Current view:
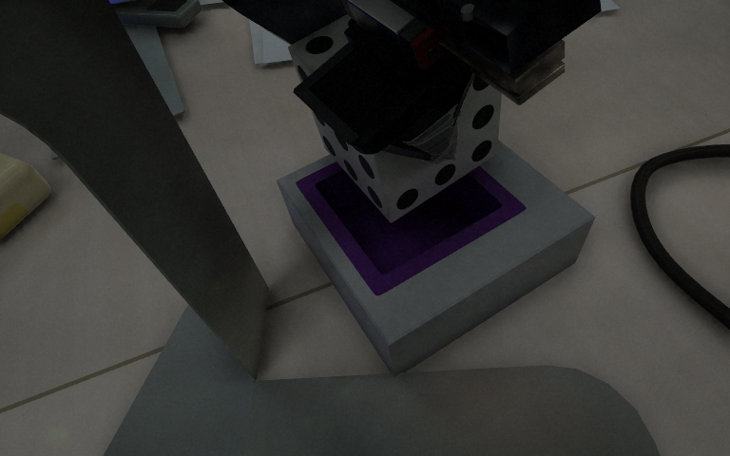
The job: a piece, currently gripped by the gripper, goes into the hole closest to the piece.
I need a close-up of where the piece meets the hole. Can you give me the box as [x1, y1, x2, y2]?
[290, 40, 640, 390]
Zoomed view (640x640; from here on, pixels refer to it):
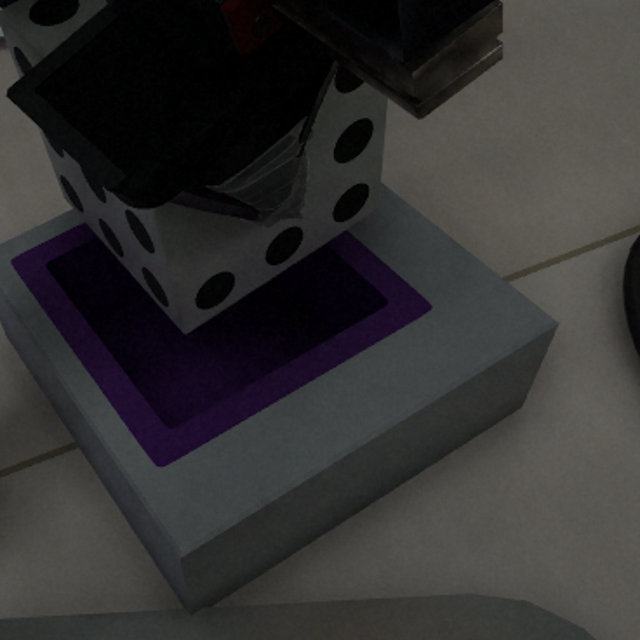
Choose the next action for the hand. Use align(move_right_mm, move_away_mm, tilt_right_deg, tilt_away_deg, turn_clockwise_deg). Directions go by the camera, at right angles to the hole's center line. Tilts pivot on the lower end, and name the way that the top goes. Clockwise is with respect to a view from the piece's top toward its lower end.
align(-2.6, -18.8, 4, 4, 2)
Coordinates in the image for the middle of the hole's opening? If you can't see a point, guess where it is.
(208, 282)
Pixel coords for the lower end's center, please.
(214, 204)
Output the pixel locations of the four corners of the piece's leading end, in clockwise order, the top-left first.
(63, 198), (237, 94), (381, 210), (185, 337)
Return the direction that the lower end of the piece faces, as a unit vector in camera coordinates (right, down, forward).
[0.18, 0.54, 0.82]
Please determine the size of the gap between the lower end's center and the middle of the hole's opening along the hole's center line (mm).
8 mm
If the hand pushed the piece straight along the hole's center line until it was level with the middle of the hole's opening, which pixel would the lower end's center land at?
(215, 227)
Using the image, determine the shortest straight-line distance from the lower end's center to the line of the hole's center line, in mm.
19 mm
